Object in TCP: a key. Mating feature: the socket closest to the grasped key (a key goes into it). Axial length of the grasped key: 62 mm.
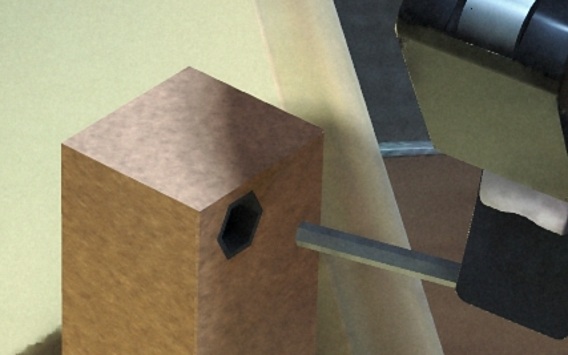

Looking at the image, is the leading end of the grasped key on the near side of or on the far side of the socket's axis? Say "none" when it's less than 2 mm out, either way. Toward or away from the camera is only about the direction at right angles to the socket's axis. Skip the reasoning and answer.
near side

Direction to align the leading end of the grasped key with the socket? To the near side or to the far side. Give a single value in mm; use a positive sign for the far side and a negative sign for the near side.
2.6

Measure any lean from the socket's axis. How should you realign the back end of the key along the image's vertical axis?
Tilt it down

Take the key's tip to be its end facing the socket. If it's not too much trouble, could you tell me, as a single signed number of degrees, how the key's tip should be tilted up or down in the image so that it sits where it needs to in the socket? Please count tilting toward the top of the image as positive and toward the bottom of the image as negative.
+10°

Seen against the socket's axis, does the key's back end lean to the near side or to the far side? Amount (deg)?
far side, 10°
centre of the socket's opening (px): [240, 225]
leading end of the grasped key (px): [300, 233]
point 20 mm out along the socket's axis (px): [327, 268]
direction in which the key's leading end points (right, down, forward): [-0.90, -0.25, 0.35]
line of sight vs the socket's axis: 58°
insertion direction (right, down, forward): [-0.77, -0.39, 0.51]
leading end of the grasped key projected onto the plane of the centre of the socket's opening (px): [241, 204]
